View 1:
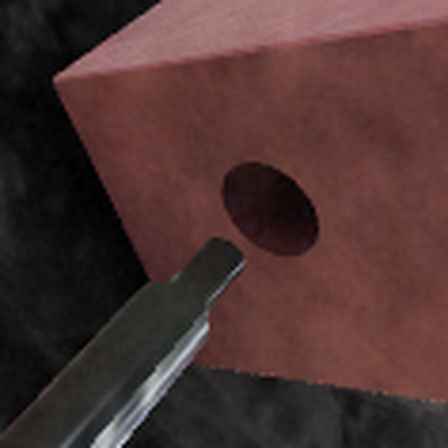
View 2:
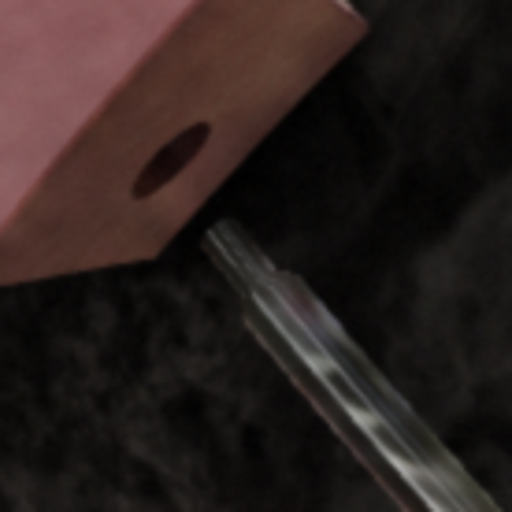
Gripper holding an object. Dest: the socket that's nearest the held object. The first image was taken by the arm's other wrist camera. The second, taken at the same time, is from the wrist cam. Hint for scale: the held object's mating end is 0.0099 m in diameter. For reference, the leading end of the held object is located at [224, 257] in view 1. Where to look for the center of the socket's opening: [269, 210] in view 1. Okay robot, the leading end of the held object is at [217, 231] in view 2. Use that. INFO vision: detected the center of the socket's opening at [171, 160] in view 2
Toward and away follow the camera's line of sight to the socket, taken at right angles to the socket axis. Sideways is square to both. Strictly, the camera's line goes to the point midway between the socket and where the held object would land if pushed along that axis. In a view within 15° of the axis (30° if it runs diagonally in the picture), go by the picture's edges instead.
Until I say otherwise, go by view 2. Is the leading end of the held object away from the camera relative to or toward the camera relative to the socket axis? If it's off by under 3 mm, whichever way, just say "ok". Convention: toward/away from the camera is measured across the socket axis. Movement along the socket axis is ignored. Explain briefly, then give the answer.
View 2: leading end at [217, 231], socket at [171, 160]
View 1: leading end at [224, 257], socket at [269, 210]
Let g be the gap along the axis, d the offset away from view 2's camera, and s the offset downward in view 2
s ≈ 2.0 mm
In view 2 it looks 12.0 mm out along the axis: 0.96 g + 0.29 d = 12.0
In view 1 it looks 0.0 mm across the axis (right is positive): -0.76 d - 0.65 s = 0.0
Solving: g = 13.0 mm, d = -1.7 mm
Answer: ok

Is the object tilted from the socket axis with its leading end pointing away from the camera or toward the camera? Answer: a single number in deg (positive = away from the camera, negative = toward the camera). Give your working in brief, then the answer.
If it were straight, the object would be seen about 78° from end-on
It's seen about 71° from end-on
Its tail end leans 78 - 71 = 7° toward the camera, so its leading end points away from the camera
Answer: 7

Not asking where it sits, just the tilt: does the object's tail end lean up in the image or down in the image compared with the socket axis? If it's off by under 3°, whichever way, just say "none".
down
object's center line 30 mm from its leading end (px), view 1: [91, 408]
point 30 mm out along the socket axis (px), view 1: [136, 346]
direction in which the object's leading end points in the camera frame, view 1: [0.50, -0.57, 0.65]
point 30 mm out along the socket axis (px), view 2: [307, 307]
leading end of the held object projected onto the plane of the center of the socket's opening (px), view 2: [159, 167]
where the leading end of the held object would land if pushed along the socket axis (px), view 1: [278, 202]
